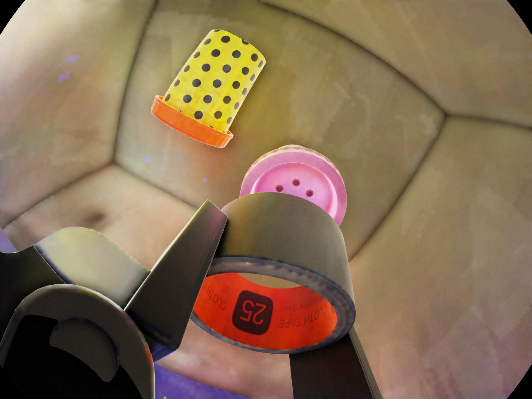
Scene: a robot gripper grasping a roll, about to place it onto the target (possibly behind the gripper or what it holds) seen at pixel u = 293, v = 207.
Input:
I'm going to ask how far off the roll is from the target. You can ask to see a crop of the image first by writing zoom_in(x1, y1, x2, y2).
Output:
zoom_in(140, 99, 440, 399)
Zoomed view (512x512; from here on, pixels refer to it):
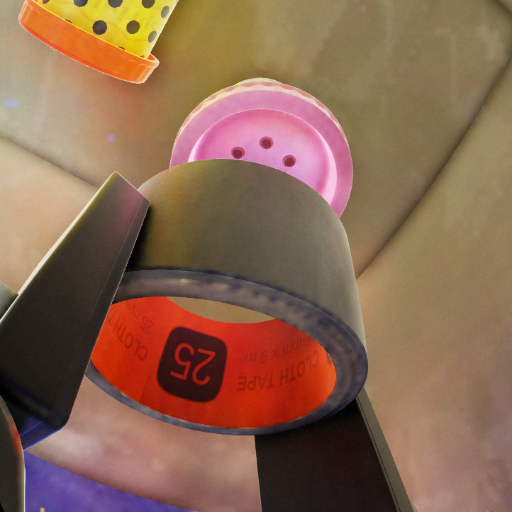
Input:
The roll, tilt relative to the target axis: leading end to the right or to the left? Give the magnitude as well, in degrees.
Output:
right, 3.4°
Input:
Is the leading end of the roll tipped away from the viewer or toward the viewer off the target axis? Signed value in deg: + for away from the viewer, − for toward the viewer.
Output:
-3.8
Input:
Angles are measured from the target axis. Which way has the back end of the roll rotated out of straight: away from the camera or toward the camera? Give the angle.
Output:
Away from the camera, 3.8°
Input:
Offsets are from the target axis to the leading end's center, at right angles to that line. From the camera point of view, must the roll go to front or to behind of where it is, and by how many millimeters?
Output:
To front, 2.0 mm
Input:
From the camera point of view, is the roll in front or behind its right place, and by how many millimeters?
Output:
Behind, 2.0 mm
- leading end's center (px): [229, 263]
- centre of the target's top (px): [261, 184]
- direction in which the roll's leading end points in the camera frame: [0.17, -0.47, 0.87]
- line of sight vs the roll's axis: 43.2°
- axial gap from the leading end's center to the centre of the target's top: 30.8 mm
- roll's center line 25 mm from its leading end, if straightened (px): [216, 369]
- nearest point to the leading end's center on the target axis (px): [261, 257]
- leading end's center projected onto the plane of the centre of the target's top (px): [238, 190]
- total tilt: 5.1°
